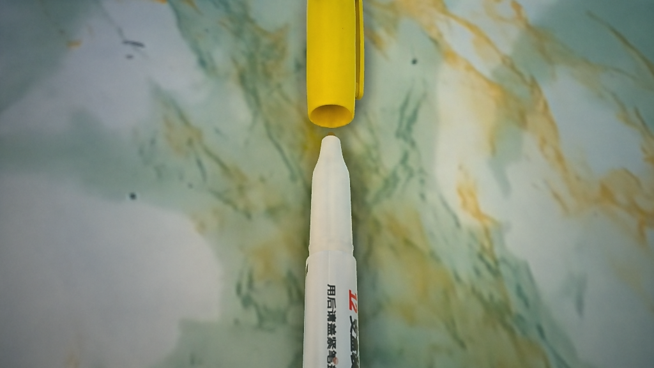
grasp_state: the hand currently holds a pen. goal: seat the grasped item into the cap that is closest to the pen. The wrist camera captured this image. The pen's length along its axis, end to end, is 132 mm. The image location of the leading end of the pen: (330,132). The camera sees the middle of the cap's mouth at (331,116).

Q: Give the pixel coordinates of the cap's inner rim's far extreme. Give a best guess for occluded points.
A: (331,127)

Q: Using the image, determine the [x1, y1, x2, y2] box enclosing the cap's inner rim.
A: [310, 104, 351, 127]

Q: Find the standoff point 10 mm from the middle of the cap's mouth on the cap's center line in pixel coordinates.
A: (331,154)

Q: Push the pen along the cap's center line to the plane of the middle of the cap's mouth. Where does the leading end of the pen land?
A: (330,119)

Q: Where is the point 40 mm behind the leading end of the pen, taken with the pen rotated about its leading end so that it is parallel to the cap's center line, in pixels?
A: (331,304)

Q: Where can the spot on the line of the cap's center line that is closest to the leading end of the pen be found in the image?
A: (331,128)

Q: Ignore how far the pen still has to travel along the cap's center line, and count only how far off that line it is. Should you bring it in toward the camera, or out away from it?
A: In toward the camera

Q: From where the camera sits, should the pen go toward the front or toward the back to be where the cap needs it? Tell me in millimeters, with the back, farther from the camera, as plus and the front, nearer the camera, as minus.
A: -1.6 mm

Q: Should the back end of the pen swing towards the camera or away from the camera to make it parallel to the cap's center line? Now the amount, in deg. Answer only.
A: away, 7°

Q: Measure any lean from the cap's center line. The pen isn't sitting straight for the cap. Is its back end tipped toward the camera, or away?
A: Toward

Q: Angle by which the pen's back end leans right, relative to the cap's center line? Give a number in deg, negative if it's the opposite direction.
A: 0

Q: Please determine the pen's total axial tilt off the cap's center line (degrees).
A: 7°
